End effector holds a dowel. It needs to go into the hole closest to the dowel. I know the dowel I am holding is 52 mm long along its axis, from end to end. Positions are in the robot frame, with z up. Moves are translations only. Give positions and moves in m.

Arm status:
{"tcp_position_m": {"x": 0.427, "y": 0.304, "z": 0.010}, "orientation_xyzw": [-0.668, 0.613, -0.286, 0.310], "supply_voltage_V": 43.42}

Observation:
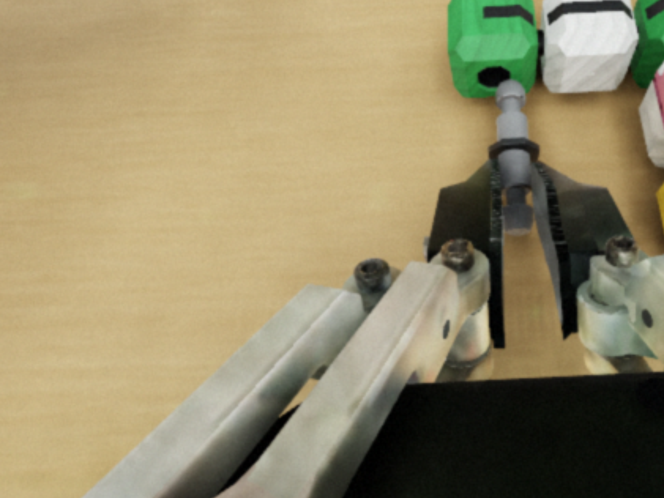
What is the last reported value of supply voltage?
43.42 V
